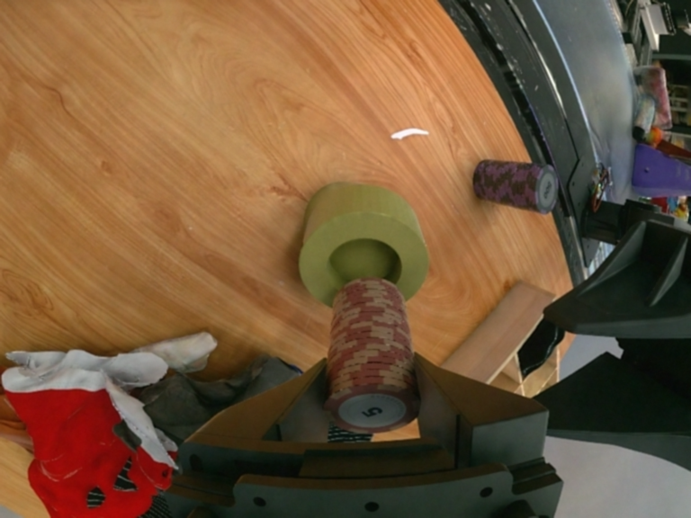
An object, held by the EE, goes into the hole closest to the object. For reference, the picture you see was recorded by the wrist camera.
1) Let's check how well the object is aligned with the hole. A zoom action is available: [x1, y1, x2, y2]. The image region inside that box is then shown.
[230, 170, 520, 460]
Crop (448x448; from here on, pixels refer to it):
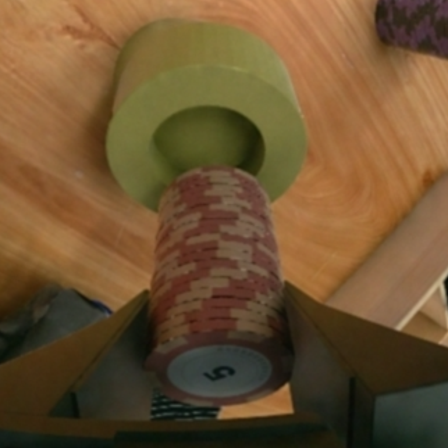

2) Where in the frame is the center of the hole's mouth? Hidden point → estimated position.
[207, 154]

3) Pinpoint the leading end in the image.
[214, 210]

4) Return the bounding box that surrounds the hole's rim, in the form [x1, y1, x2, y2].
[148, 105, 265, 197]

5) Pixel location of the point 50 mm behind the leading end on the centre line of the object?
[218, 324]

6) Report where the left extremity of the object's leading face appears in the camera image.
[159, 212]

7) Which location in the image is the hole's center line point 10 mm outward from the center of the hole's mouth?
[207, 173]

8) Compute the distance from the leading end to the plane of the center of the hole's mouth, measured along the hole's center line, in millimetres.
10.9 mm

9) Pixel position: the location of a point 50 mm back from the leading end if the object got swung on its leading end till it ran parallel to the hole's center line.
[219, 333]

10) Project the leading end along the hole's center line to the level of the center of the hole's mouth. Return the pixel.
[214, 189]

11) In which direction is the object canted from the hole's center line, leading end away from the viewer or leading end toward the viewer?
away

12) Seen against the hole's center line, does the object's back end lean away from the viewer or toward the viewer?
toward

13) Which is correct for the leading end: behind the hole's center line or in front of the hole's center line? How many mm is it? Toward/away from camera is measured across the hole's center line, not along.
behind, 16.8 mm

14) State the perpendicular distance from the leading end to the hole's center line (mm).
16.9 mm

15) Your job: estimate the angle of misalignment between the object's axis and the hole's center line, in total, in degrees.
6°
